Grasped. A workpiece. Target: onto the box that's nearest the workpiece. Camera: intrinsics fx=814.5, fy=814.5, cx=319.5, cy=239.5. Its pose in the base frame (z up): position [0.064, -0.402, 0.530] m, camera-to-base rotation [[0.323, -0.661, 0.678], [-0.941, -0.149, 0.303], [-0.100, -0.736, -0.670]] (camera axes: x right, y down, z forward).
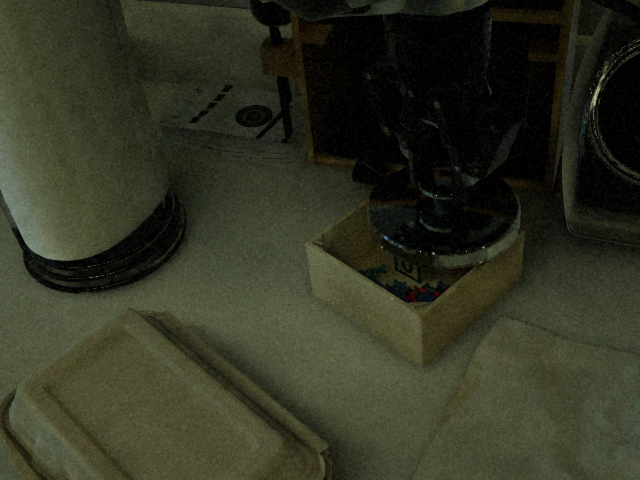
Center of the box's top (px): [414, 236]
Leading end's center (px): [442, 219]
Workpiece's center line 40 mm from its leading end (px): [443, 180]
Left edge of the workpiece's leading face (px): [367, 218]
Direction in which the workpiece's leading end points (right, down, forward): [0.07, 0.77, 0.63]
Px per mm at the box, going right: 1.2
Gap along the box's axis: 4 mm
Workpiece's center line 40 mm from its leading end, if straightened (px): [442, 182]
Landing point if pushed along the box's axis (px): [442, 222]

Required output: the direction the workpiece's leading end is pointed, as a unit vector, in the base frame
[-0.06, 0.01, -1.00]

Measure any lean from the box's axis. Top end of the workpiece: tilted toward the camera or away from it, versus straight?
Away

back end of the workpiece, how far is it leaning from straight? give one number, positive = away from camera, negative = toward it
+3°

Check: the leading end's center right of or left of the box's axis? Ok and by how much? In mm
Right, 24 mm

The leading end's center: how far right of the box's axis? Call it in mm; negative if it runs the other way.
+24

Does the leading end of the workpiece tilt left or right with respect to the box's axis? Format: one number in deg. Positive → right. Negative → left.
-1

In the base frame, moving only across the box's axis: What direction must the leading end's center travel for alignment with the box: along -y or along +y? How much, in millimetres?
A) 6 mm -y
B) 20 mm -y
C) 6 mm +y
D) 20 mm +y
D

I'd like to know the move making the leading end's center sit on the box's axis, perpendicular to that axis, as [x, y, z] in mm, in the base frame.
[-21.8, 19.6, 0.0]

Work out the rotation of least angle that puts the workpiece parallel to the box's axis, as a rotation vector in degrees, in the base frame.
[-1, -3, 0]

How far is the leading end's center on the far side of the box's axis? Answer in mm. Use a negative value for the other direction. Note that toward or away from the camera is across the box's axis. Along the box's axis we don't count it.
+17

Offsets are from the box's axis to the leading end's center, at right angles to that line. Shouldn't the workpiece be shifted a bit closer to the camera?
Yes
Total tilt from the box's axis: 3°
